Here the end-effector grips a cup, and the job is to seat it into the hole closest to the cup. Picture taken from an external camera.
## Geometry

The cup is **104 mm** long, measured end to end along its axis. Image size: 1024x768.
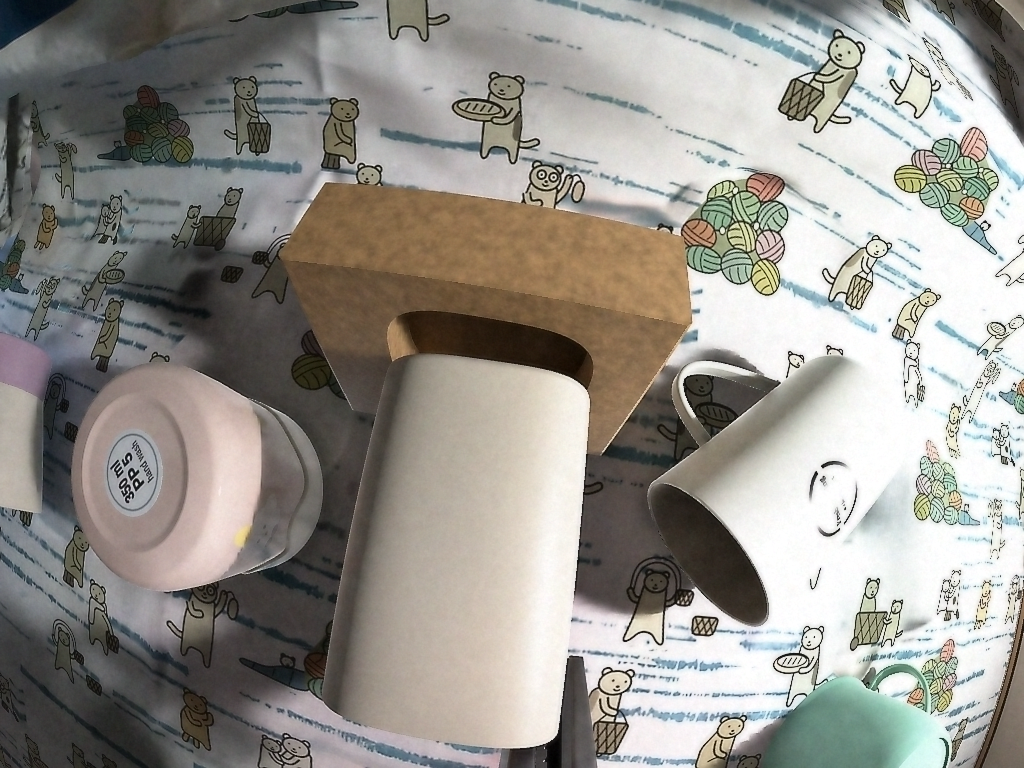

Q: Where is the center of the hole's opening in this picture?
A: [487, 377]
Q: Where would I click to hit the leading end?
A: [488, 396]
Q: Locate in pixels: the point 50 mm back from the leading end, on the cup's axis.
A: [465, 542]
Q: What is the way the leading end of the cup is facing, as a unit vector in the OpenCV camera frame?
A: [0.13, -0.92, 0.37]
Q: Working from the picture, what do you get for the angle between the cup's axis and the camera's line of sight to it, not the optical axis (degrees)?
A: 70°
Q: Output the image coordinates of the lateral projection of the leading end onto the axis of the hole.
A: [484, 390]
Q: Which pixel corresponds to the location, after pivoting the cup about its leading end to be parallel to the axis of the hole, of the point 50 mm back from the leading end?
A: [459, 539]
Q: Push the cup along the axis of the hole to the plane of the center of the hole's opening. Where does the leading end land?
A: [491, 383]
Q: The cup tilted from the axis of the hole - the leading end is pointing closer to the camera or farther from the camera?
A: closer
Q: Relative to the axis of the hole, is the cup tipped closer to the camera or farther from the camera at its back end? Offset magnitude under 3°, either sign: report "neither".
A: farther
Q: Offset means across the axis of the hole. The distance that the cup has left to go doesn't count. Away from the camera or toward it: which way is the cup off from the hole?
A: away
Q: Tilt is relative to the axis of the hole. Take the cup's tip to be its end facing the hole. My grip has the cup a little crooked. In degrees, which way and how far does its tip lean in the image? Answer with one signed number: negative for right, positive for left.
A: 3°
